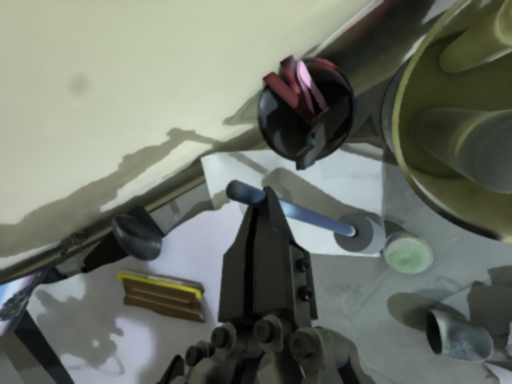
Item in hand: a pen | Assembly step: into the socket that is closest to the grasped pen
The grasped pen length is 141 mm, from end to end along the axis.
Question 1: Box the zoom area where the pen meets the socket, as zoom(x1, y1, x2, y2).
zoom(290, 190, 390, 290)
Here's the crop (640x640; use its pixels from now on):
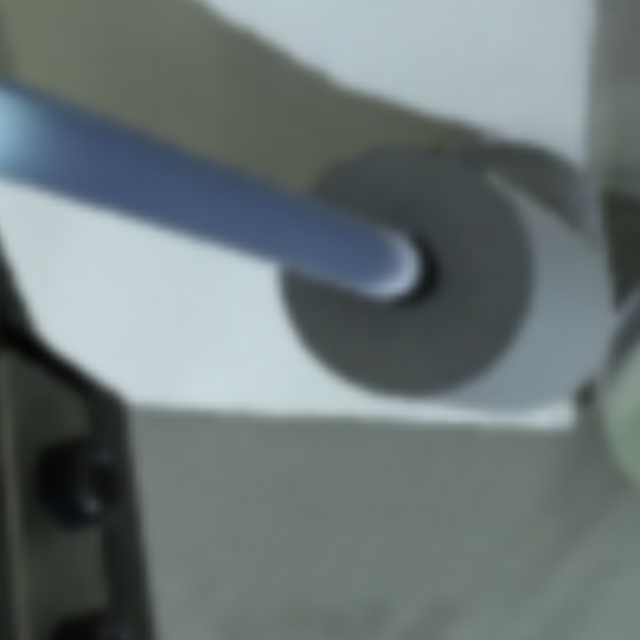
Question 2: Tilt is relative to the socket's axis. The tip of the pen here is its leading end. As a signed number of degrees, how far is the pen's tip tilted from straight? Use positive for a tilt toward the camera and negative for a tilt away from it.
+4°
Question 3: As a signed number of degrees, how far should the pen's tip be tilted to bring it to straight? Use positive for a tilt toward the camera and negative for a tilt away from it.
-4°
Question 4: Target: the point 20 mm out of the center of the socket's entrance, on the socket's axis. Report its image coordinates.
(353, 252)
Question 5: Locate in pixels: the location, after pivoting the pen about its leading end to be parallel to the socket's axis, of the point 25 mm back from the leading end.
(325, 240)
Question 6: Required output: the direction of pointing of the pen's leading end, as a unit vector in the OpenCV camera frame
[0.62, 0.24, 0.75]
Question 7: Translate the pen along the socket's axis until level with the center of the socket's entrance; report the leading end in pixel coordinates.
(400, 268)
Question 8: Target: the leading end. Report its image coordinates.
(387, 264)
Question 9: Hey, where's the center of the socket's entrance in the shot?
(400, 269)
